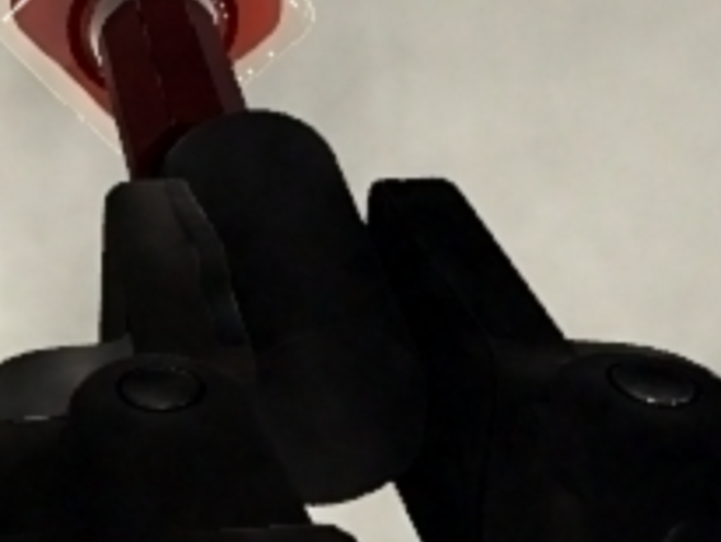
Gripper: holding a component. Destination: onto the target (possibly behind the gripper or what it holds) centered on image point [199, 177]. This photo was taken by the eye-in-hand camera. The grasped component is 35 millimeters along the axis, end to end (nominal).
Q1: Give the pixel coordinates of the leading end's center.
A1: (247, 189)
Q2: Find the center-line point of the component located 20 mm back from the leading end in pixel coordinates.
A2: (288, 313)
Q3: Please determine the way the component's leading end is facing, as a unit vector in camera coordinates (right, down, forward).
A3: [-0.02, -0.45, 0.89]
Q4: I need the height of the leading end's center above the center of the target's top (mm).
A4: 4.3
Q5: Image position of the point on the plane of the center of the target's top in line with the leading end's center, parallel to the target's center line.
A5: (238, 165)
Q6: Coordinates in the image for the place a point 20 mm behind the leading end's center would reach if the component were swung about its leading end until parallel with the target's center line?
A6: (290, 316)
